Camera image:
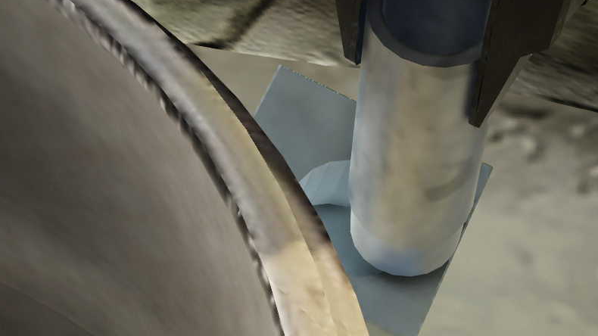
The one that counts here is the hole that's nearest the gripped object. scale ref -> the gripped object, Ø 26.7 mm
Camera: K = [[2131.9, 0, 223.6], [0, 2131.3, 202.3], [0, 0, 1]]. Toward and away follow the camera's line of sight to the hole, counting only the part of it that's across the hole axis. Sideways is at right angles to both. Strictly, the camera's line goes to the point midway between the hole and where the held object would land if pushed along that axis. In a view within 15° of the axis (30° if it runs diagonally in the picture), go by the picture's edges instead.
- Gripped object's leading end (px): (405, 229)
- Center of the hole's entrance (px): (352, 217)
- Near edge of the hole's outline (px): (326, 268)
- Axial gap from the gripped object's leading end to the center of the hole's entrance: 3.7 mm
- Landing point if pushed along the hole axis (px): (401, 236)
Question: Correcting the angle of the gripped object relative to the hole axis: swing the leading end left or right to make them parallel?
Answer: Left
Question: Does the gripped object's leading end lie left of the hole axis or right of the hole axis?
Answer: Right
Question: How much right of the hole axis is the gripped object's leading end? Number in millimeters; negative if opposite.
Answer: 11.3
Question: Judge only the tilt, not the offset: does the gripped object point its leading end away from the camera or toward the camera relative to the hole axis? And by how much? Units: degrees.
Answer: 2 degrees toward
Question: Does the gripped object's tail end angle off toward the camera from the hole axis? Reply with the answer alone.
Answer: No
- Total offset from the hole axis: 11.4 mm
